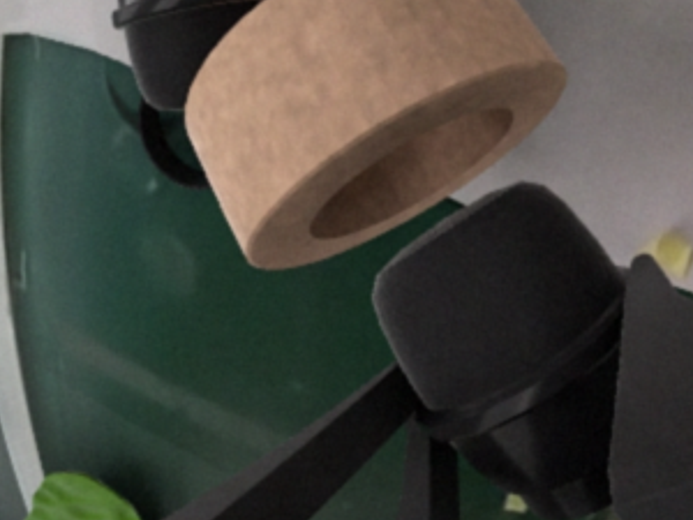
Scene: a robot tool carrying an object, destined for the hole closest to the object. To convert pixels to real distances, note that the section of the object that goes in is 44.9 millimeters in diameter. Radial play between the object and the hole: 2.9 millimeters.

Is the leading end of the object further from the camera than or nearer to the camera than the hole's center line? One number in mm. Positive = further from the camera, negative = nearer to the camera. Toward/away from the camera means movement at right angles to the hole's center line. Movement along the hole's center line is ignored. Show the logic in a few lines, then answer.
Leading end at (443, 219), hole at (414, 177)
Gap along the axis ≈ 13.2 mm
Pushed straight in, it lands at (408, 162)
Its miss has a component of 16.0 px nearer to the camera
Scale that way ≈ 1.22 px/mm
Offset = 16.0 / 1.22 = 13.1 mm
Answer: -13.1

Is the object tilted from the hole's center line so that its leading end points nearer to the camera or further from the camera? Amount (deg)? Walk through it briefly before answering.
If it were straight, the object would be seen about 81° from end-on
It's seen about 90° from end-on
Its back end leans 90 - 81 = 9° further from the camera, so its leading end points nearer to the camera
Answer: 9° nearer

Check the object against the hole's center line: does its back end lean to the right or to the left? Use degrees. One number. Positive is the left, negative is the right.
-2

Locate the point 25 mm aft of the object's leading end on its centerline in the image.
(515, 327)

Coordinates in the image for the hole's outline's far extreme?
(426, 197)

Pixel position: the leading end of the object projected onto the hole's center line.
(445, 229)

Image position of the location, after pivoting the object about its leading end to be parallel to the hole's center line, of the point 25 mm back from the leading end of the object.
(512, 331)
